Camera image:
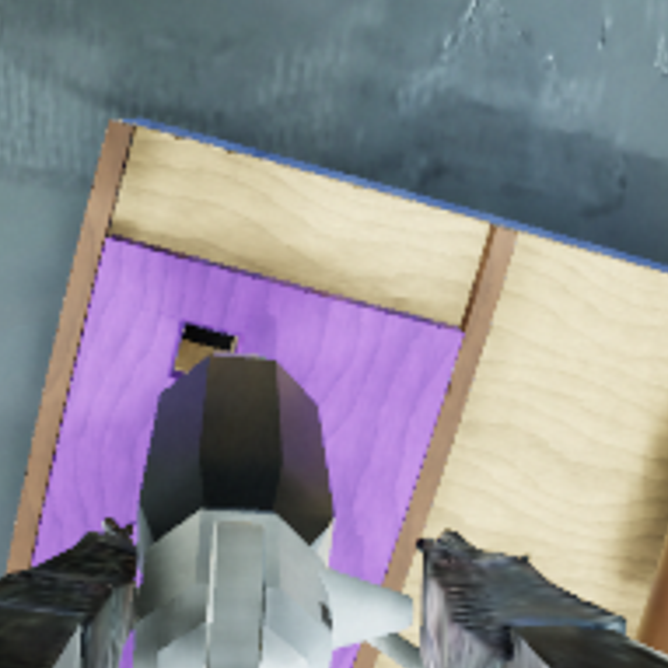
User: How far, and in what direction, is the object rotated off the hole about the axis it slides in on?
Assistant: 11 degrees counterclockwise
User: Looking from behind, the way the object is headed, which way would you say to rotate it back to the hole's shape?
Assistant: Clockwise.
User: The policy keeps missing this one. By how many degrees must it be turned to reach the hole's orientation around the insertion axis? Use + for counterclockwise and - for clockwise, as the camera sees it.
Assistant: -11°
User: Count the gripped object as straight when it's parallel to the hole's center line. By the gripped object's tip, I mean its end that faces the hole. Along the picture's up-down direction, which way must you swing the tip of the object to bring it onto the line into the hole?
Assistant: Downward
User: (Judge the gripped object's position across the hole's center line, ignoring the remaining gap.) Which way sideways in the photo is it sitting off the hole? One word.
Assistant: right
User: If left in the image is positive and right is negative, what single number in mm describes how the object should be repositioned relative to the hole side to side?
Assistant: +6.9 mm
